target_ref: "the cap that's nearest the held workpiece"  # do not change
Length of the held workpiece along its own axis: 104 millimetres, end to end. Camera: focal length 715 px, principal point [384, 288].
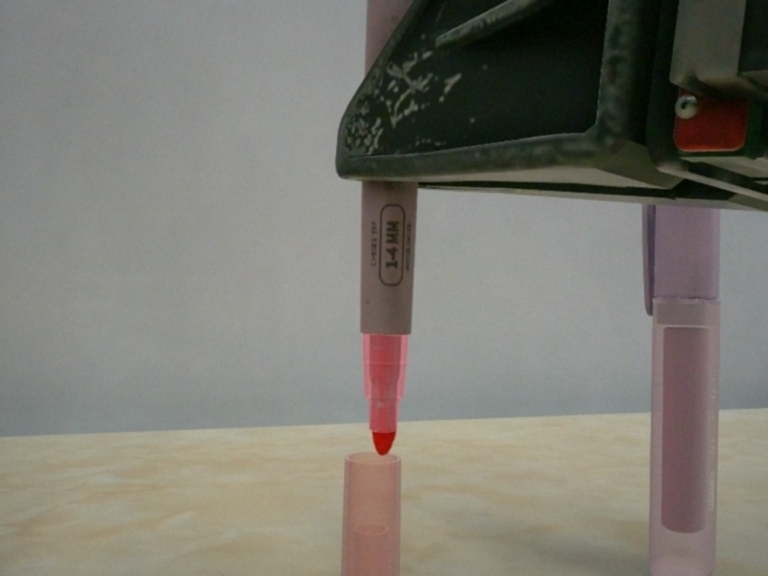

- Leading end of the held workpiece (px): [382, 455]
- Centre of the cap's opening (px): [373, 457]
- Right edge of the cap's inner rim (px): [397, 457]
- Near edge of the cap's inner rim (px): [372, 463]
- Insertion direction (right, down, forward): [-0.02, 1.00, -0.01]
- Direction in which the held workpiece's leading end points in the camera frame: [-0.03, 1.00, -0.01]
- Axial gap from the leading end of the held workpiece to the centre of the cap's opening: 1.7 mm
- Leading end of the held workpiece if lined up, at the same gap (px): [373, 449]
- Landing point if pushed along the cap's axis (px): [382, 463]
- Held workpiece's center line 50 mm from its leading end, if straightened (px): [387, 223]

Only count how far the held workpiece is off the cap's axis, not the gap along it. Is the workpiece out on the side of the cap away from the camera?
No

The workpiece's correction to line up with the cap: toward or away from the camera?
Away
